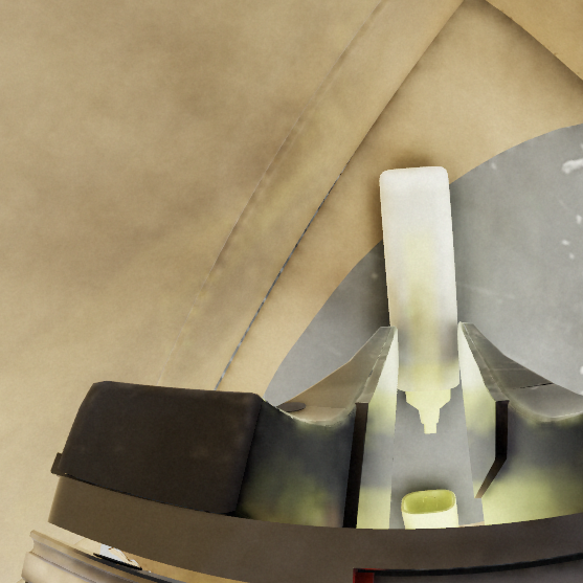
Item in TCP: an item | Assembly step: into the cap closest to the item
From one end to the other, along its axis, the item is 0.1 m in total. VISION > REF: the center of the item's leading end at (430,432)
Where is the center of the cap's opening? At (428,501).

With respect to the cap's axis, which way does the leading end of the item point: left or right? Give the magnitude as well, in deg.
Left, 4°
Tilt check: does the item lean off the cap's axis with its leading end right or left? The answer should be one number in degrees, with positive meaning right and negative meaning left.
-4
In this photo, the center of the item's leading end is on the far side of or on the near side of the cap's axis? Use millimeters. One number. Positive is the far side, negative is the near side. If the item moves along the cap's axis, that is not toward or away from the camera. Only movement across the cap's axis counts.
0
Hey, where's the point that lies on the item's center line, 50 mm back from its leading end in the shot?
(423,312)
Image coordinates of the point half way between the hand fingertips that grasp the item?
(424,321)
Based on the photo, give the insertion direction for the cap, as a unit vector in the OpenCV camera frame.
[0.16, 0.98, 0.15]
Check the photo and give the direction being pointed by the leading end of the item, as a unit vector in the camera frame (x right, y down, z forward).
[0.08, 0.98, 0.16]
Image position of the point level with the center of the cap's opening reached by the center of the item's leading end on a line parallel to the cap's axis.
(440,500)
